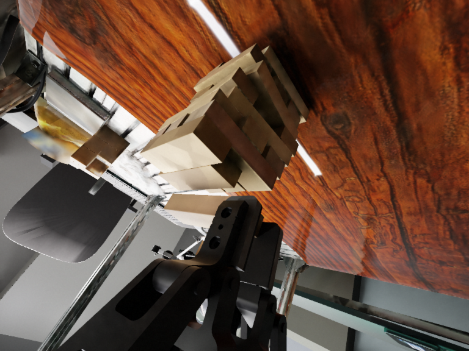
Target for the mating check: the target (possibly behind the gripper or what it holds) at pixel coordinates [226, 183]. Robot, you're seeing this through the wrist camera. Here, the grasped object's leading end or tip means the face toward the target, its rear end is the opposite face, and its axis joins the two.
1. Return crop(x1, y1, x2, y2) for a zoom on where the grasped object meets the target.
crop(140, 130, 270, 260)
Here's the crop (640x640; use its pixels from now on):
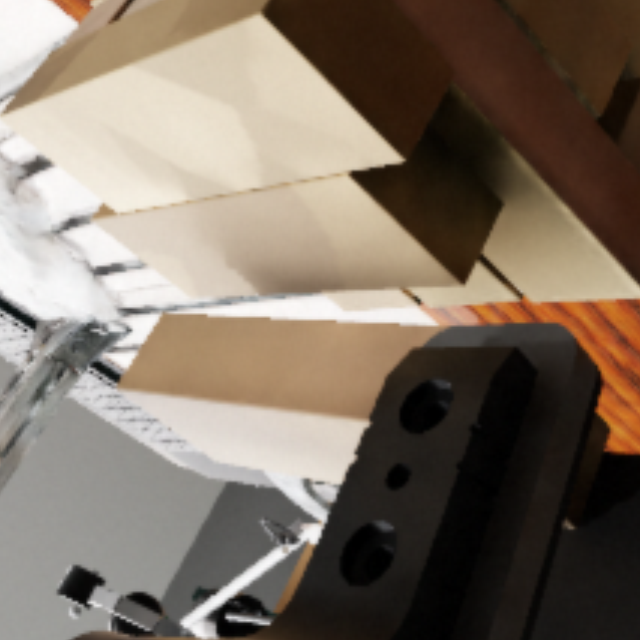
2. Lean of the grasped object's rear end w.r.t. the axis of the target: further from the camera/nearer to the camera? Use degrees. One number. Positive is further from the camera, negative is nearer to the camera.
-1.4
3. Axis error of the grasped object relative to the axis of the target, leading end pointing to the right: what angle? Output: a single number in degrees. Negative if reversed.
-1.2
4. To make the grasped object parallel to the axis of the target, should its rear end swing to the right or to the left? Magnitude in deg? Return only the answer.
Left, 1.2°
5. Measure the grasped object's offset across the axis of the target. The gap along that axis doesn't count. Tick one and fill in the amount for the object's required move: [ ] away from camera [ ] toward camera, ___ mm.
Away from camera, 11.6 mm
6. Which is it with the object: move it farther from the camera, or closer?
Move it farther from the camera, 11.6 mm.
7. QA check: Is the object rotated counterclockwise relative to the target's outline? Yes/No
No
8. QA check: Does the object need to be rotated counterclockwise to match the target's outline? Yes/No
Yes
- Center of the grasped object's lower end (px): [364, 363]
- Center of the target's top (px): [426, 265]
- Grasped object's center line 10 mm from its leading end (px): [335, 422]
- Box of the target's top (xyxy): [331, 215, 523, 307]
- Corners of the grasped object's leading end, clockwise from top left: [161, 311], [526, 327], [613, 428], [255, 387]
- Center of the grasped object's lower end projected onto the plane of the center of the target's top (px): [431, 233]
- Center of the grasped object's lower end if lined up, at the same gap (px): [363, 389]
